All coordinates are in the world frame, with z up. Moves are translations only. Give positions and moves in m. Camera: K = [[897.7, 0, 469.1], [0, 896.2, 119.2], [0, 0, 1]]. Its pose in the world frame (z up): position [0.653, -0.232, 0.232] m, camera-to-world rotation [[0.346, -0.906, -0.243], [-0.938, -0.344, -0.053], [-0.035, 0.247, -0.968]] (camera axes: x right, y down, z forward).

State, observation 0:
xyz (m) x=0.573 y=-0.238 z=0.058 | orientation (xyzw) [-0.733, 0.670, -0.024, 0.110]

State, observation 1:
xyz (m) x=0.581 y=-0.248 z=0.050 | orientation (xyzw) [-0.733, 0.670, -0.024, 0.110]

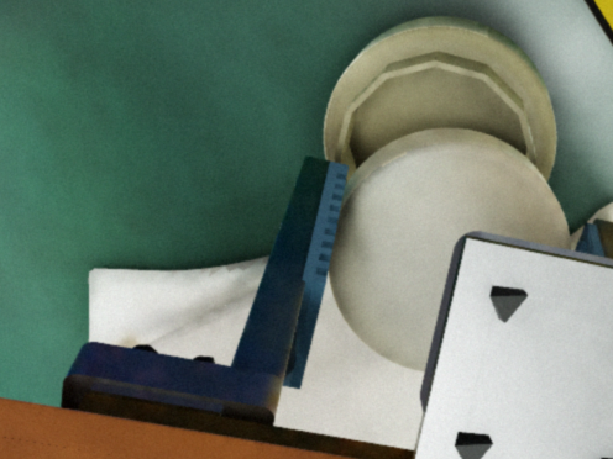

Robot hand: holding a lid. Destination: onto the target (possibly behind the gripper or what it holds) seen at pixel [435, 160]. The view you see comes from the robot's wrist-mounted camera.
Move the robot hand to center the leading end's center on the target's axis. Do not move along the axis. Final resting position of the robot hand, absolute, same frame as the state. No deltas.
x=0.596 y=-0.239 z=0.050

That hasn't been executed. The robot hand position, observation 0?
x=0.573 y=-0.238 z=0.058

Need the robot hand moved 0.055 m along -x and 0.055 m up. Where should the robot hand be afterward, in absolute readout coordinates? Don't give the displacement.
x=0.526 y=-0.248 z=0.105
